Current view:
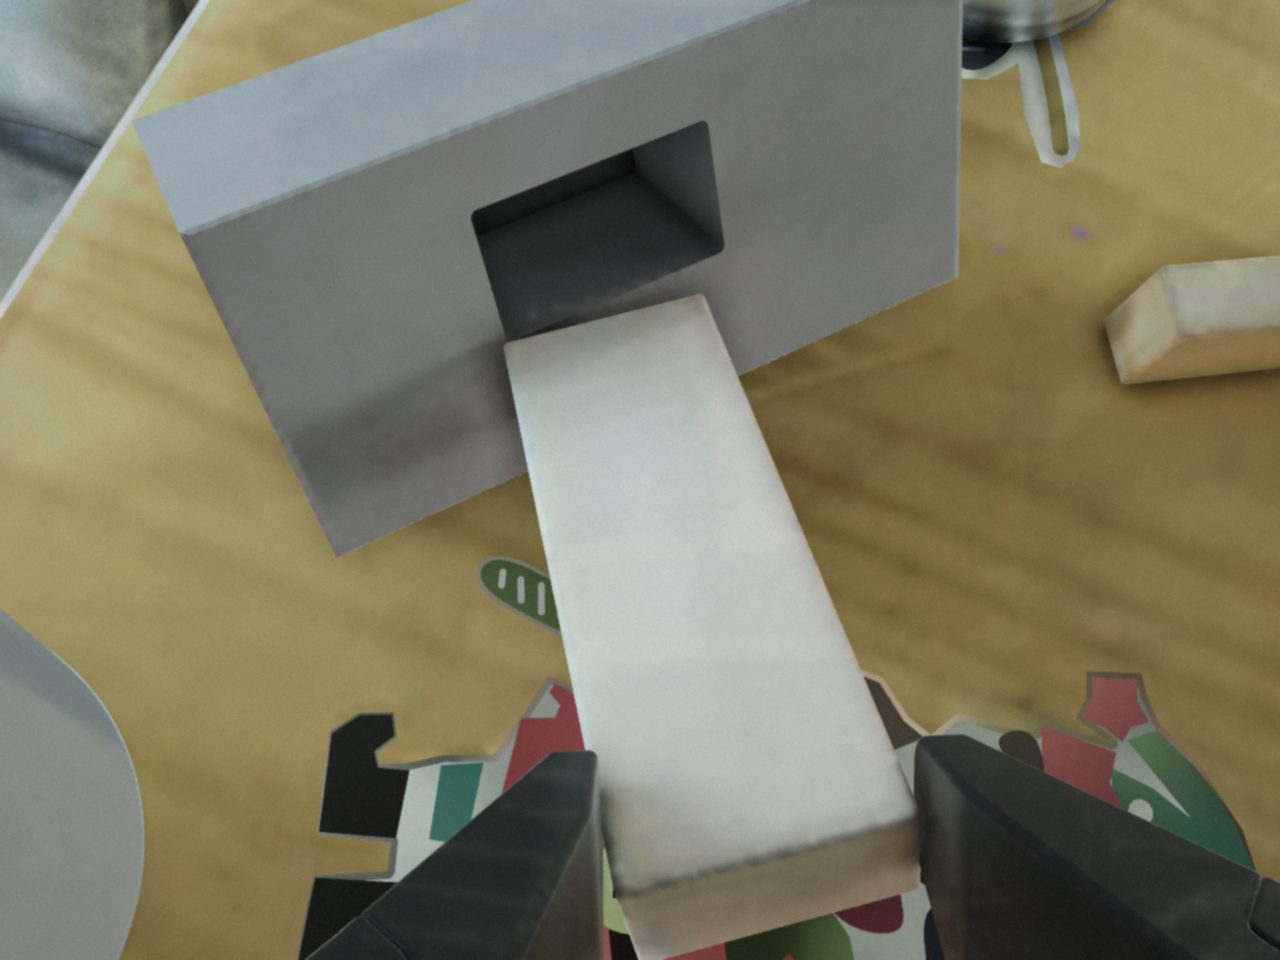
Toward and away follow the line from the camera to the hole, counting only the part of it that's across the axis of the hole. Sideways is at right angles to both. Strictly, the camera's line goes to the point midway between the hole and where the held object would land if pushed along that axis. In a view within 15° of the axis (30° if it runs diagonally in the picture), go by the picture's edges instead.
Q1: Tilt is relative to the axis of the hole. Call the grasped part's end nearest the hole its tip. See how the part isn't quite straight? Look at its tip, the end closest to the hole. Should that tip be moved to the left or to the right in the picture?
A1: Left
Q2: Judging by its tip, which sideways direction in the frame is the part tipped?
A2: Right
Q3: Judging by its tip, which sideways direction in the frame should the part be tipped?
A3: Left
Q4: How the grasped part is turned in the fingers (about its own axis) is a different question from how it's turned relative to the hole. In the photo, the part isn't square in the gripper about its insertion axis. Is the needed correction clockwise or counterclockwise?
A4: Clockwise
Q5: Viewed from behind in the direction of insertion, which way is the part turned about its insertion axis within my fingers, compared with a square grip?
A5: Anticlockwise
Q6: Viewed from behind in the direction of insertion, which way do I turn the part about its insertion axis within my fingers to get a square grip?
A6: Clockwise
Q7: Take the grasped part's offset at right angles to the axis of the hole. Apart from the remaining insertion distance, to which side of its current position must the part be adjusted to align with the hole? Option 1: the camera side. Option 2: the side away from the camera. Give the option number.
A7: 1
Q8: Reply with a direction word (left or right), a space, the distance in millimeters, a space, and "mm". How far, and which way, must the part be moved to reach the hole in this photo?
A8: right 10 mm
